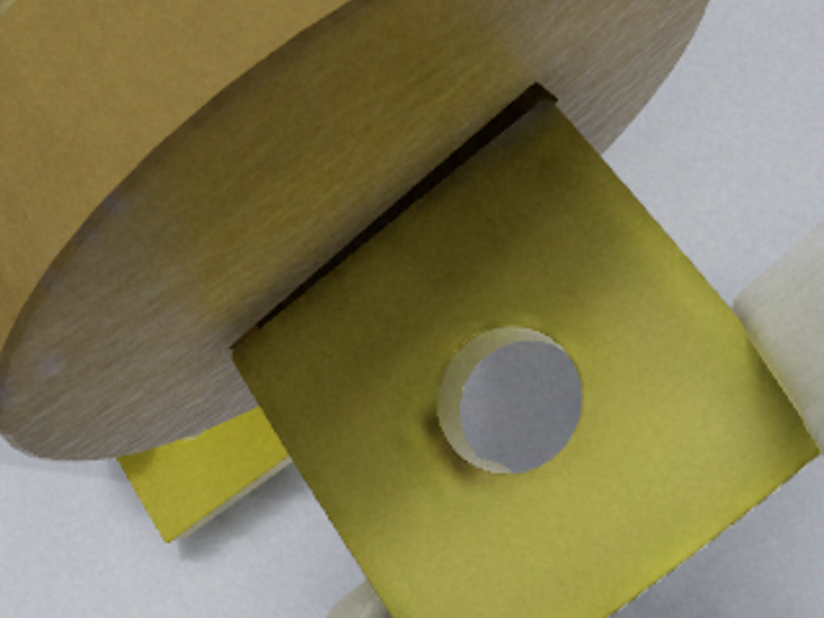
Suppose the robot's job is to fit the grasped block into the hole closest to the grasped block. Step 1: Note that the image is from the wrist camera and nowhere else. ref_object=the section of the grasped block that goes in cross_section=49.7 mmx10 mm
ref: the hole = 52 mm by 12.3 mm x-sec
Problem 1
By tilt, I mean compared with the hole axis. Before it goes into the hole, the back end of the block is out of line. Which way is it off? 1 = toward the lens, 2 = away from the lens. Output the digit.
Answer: 1
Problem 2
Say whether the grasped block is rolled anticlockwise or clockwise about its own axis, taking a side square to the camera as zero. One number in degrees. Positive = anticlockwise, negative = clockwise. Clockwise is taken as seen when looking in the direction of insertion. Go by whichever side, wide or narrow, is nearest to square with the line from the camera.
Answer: 7
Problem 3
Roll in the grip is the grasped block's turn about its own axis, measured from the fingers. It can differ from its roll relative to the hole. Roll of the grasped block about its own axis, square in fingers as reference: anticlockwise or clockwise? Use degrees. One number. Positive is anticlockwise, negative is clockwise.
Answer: -8
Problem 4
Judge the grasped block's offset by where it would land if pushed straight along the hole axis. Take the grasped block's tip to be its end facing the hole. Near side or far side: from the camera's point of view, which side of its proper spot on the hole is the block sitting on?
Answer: Near side
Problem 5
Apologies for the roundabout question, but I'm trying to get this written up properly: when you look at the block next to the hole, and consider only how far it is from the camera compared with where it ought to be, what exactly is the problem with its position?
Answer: It's too close to the camera
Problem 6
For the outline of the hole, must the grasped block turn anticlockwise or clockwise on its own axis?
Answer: anticlockwise
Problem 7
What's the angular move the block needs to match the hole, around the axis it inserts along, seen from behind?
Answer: 9 degrees counterclockwise
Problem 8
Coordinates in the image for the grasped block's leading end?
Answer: x=397, y=239
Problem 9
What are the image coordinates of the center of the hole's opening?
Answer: x=390, y=226
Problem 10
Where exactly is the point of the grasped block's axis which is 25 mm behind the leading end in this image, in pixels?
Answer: x=515, y=401
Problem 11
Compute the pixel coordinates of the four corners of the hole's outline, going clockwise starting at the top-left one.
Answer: x=225, y=350, x=536, y=80, x=559, y=100, x=271, y=346
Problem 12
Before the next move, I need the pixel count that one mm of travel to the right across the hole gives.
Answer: 7.9
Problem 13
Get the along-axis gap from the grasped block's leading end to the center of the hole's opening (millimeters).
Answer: 2.8
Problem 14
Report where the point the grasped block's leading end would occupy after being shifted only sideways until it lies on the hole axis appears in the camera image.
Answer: x=403, y=243
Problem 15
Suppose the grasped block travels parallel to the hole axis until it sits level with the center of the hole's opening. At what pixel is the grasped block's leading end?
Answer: x=385, y=222
